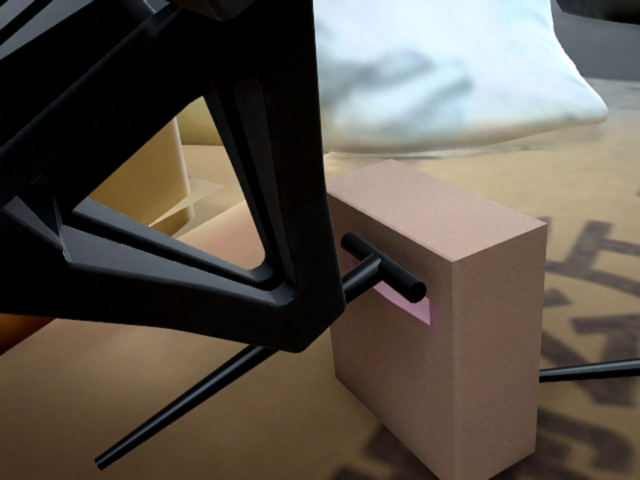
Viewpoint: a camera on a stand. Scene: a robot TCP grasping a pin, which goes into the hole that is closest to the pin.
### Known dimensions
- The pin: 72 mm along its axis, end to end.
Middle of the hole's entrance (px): [387, 284]
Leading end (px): [389, 258]
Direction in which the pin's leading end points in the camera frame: [0.81, -0.55, 0.20]
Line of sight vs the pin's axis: 75 deg
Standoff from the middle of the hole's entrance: 0.2 cm
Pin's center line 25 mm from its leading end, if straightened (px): [288, 297]
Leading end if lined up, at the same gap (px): [381, 286]
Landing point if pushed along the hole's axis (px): [395, 256]
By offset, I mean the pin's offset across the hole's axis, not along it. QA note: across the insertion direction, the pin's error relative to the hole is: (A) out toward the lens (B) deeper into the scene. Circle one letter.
A
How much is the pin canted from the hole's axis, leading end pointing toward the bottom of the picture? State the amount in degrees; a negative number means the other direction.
-14
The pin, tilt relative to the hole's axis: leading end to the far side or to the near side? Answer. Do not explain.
Near side
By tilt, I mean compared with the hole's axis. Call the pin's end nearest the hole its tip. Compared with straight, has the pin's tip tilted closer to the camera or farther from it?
Closer to the camera.
